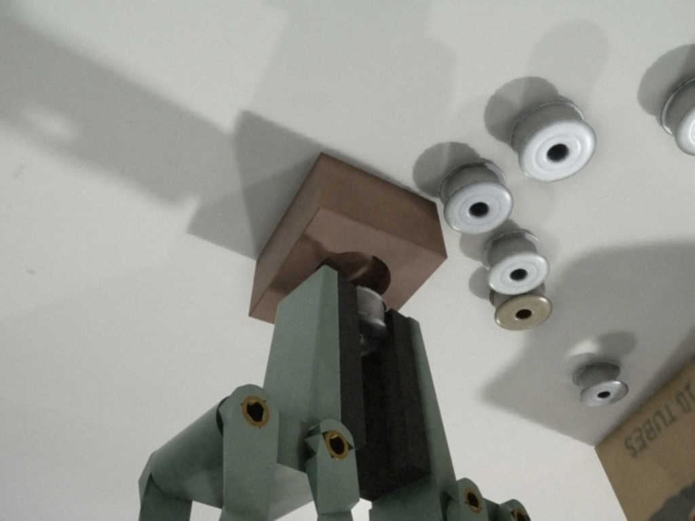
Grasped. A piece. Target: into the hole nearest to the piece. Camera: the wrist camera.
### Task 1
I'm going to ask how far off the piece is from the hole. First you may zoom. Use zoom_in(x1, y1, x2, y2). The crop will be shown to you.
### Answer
zoom_in(290, 220, 420, 350)
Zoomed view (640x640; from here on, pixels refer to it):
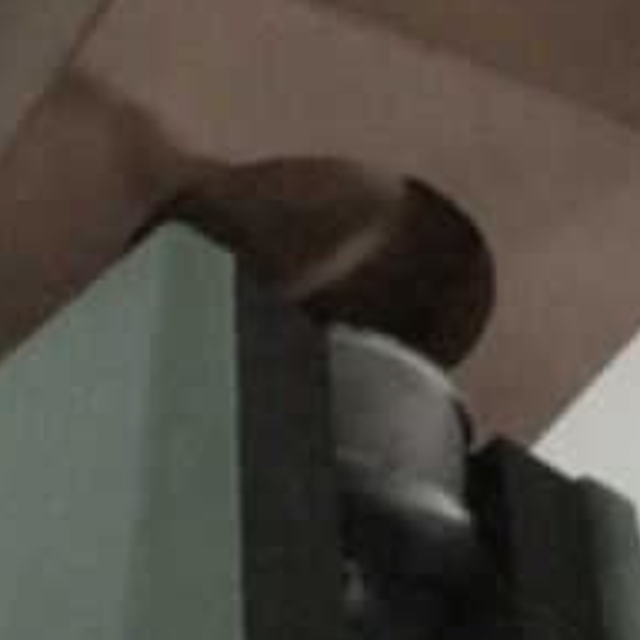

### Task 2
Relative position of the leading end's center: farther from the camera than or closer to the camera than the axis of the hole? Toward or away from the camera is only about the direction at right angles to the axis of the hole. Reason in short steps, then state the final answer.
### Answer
Leading end at (297, 431), hole at (305, 294)
Gap along the axis ≈ 8.5 mm
Pushed straight in, it lands at (294, 332)
Its miss has a component of 37.6 px farther from the camera
Scale that way ≈ 10.53 px/mm
Offset = 37.6 / 10.53 = 3.6 mm
So: farther

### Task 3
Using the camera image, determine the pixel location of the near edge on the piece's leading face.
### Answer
(293, 312)

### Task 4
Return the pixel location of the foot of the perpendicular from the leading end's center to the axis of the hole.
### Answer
(308, 394)
